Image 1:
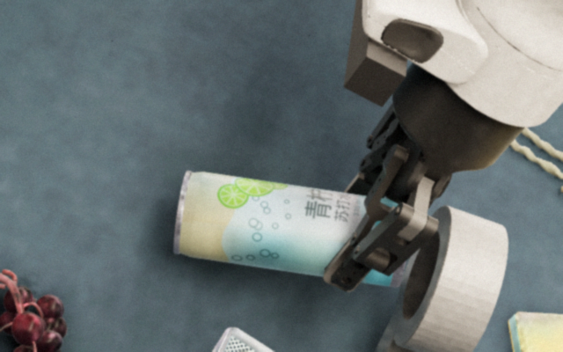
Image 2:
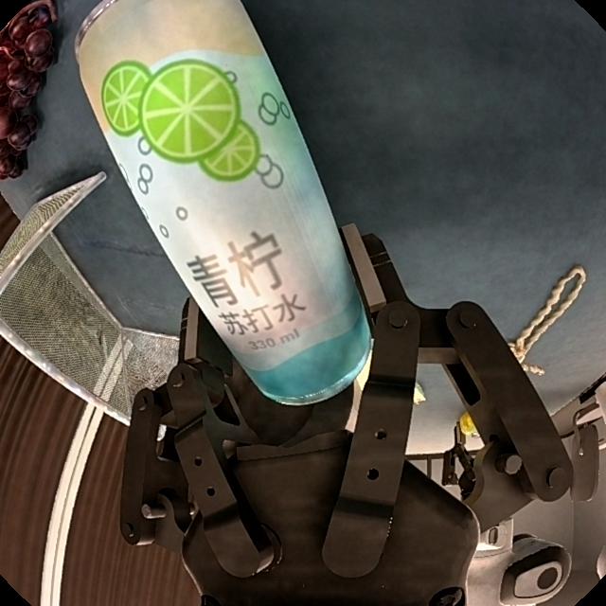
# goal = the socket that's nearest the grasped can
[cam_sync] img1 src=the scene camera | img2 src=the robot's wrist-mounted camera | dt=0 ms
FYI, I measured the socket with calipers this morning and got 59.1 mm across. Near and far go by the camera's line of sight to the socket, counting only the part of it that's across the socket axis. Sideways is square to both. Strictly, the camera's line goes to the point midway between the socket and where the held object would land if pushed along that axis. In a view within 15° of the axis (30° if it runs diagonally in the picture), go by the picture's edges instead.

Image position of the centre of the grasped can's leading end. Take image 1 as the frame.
x=405, y=245

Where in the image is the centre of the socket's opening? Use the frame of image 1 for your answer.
x=420, y=274

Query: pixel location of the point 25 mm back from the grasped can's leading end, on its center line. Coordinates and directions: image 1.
x=366, y=239

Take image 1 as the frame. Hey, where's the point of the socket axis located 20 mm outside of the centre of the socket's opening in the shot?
x=391, y=264

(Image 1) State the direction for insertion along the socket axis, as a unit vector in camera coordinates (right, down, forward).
[0.94, 0.33, 0.12]

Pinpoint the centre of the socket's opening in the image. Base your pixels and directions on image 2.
x=259, y=392

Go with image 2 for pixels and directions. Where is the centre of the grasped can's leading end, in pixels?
x=311, y=354

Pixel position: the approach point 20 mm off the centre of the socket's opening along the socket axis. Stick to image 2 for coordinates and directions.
x=238, y=374

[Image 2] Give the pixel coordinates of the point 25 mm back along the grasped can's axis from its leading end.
x=290, y=312

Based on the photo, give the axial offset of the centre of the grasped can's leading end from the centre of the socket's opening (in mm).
9.1

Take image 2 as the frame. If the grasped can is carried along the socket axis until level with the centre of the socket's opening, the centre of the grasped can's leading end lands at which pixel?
x=317, y=364

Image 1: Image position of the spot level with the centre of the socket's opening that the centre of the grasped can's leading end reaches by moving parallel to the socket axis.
x=418, y=249

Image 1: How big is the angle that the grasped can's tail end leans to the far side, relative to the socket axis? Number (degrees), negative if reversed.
8

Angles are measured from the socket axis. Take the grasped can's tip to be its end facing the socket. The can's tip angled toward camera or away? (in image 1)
toward

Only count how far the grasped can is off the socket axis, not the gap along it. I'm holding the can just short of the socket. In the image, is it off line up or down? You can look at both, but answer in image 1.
up

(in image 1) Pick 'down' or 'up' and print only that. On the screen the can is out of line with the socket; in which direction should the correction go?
down

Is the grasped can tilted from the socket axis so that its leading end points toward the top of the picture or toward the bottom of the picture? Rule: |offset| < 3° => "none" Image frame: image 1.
up

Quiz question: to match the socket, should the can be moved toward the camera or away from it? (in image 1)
Toward it
